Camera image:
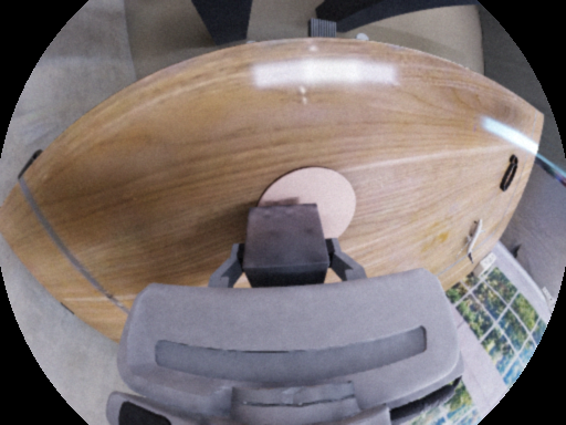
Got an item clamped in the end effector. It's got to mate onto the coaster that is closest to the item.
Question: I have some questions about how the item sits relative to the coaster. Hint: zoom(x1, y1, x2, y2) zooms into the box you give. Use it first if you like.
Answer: zoom(130, 80, 400, 350)
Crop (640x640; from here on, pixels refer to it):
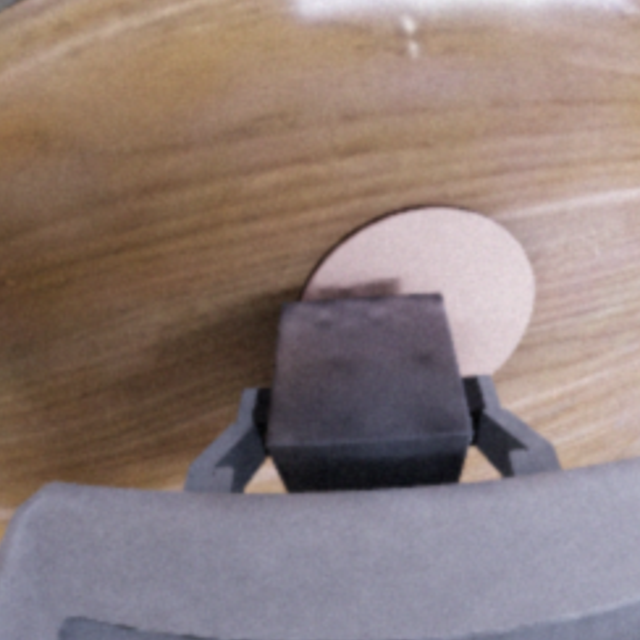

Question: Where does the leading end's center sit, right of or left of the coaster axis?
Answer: left

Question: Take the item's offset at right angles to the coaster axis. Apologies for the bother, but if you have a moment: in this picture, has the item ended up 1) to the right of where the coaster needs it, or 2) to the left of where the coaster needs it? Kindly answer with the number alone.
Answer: 2

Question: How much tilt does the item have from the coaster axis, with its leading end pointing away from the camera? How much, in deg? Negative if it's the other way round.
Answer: -5

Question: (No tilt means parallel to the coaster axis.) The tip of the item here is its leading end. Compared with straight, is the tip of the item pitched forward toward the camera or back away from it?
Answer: The tip is pitched forward toward the camera.

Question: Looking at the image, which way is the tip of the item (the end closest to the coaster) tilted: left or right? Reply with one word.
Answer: right

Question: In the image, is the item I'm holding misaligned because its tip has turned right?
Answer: Yes

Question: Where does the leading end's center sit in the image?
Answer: (365, 351)

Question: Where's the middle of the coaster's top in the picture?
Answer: (422, 327)

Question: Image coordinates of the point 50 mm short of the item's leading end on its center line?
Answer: (372, 476)

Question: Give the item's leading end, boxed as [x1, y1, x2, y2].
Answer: [280, 290, 442, 399]

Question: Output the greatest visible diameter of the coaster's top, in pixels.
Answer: 252 px

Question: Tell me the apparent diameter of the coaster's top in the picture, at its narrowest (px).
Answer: 193 px

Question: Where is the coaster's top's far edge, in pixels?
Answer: (448, 403)

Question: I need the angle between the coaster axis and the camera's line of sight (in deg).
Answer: 42°

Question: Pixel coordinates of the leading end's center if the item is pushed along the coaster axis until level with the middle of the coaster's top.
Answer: (360, 337)
